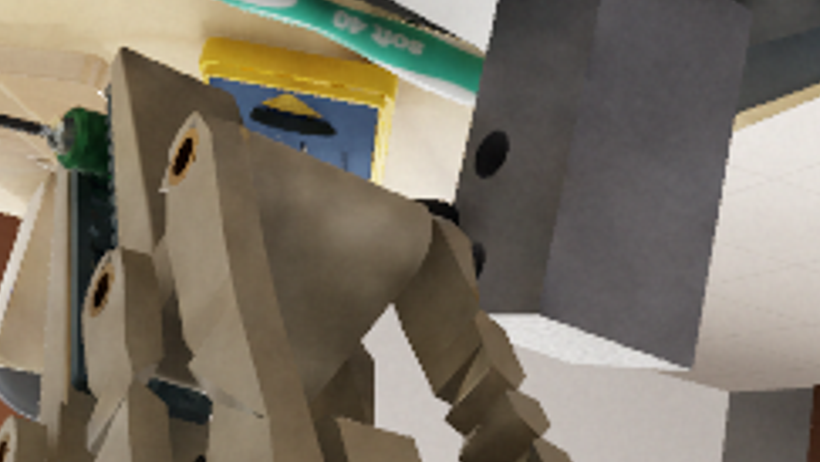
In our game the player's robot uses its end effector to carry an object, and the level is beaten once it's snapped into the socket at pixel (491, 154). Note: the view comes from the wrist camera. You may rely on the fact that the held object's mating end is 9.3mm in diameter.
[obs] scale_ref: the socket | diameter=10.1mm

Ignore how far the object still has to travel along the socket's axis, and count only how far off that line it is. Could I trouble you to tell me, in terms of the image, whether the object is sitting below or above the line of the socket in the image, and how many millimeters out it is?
Below, 17 mm
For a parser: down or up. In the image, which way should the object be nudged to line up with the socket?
up
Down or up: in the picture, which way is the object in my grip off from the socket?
down
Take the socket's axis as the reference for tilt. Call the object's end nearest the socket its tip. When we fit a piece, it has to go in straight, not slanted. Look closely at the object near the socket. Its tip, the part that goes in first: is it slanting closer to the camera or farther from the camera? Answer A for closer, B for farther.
B
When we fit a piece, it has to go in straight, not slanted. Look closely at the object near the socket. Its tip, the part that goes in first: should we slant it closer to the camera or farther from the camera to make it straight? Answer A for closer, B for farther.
A
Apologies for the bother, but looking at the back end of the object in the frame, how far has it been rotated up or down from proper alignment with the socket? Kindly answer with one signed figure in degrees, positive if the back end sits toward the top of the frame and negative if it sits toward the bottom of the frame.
-5°
